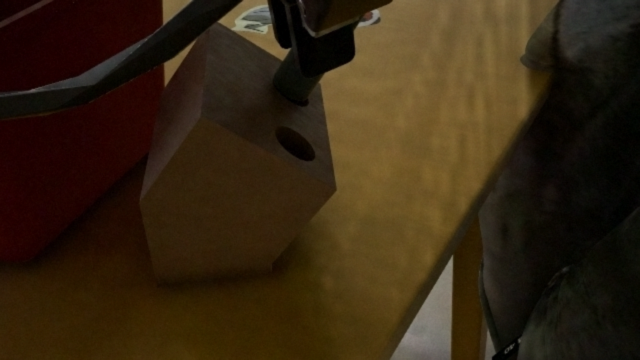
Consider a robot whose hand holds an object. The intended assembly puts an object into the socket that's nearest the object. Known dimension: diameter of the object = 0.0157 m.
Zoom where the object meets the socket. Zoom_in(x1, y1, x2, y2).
zoom_in(240, 30, 340, 130)
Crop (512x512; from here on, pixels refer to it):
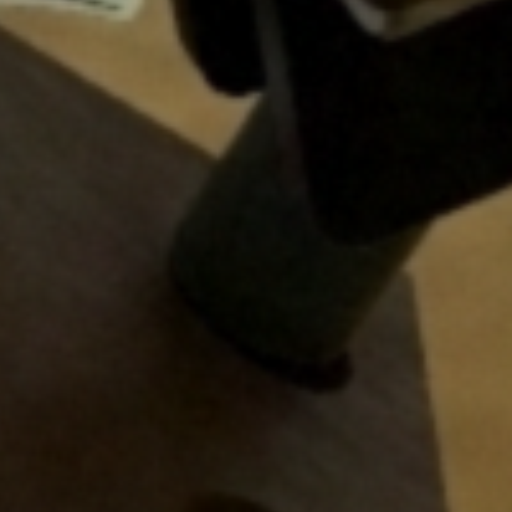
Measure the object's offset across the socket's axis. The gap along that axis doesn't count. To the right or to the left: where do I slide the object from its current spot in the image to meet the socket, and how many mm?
To the right, 0.9 mm
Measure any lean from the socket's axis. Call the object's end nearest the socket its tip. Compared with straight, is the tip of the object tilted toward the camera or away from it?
The tip is tilted 4° away from the camera.
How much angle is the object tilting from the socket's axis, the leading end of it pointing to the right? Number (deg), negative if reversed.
+4
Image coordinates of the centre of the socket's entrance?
[260, 313]
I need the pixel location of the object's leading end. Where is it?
[252, 302]
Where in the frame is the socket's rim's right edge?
[350, 384]
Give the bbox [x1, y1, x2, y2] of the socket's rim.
[166, 236, 352, 392]
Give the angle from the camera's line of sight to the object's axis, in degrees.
64
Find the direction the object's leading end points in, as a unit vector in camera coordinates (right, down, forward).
[-0.52, 0.69, 0.51]
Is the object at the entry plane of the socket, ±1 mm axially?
Yes
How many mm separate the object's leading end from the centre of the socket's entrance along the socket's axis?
0.9 mm
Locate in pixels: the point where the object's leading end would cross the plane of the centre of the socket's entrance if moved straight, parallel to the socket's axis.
[246, 311]
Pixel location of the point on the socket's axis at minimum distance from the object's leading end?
[266, 305]
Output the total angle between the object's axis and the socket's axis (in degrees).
5
